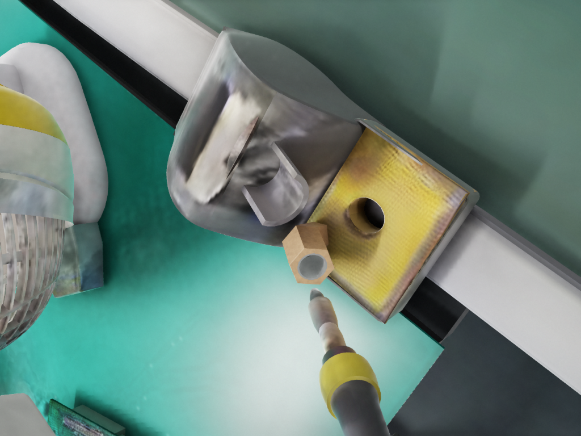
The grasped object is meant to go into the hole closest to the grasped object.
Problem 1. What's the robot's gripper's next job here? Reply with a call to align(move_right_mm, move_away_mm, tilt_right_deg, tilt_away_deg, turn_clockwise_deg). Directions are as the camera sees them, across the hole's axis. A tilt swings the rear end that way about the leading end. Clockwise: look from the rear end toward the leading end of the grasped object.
align(3.1, 0.0, 0, 5, 0)
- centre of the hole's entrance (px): [312, 266]
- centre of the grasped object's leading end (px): [313, 290]
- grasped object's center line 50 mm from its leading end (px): [335, 347]
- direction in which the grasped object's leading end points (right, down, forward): [-0.13, -0.35, 0.93]
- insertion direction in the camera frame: [-0.15, -0.43, 0.89]
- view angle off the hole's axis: 31°
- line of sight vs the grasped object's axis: 28°
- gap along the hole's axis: 19.7 mm
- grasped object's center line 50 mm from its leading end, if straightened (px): [337, 357]
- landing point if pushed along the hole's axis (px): [306, 268]
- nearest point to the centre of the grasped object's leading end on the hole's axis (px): [320, 288]
